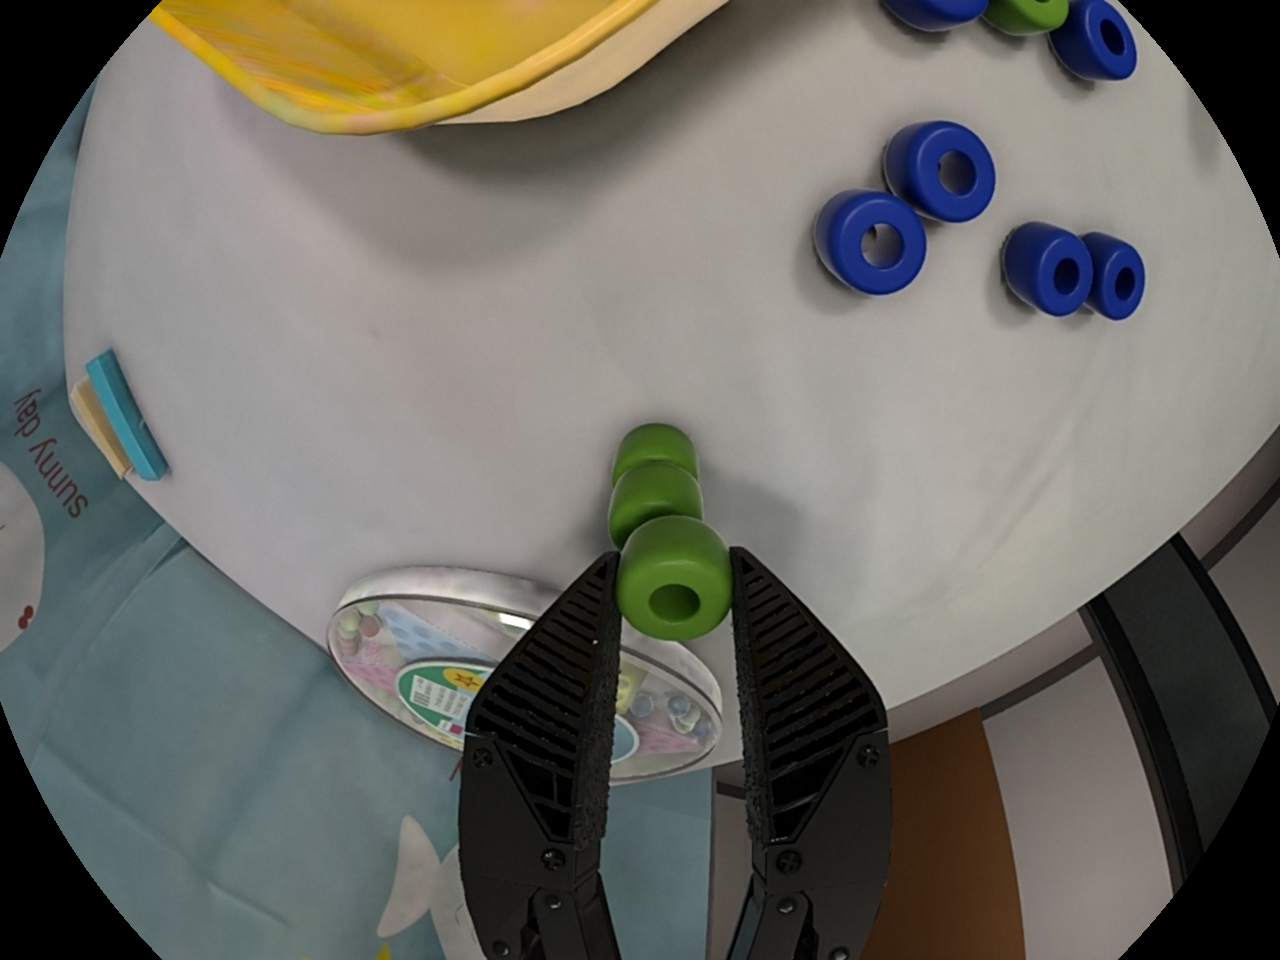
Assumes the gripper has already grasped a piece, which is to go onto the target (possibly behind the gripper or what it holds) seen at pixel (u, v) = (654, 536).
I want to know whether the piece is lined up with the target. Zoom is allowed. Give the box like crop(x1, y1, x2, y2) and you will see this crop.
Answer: crop(580, 430, 790, 640)
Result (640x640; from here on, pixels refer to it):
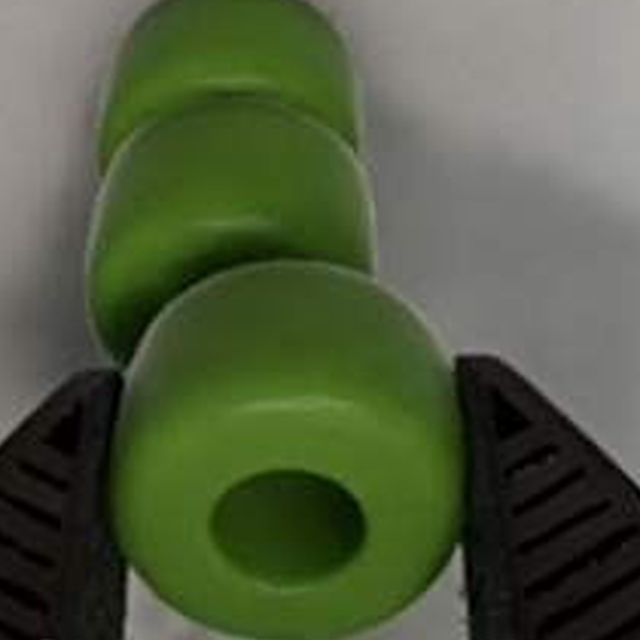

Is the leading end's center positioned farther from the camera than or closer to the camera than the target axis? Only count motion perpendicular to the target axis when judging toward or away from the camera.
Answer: Closer

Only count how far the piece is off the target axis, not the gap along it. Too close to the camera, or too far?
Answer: Too close.

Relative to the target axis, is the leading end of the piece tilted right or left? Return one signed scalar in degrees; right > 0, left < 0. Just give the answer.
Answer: 0

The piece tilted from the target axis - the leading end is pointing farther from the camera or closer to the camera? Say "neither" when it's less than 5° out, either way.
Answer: Farther
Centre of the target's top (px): [227, 325]
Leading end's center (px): [291, 384]
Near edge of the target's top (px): [231, 218]
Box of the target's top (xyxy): [90, 220, 365, 415]
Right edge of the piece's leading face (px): [445, 391]
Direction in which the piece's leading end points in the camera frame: [0.08, -0.44, 0.89]
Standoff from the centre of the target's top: 11 mm
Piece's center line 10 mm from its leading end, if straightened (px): [288, 474]
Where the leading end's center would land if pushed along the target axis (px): [294, 298]
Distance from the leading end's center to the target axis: 7 mm
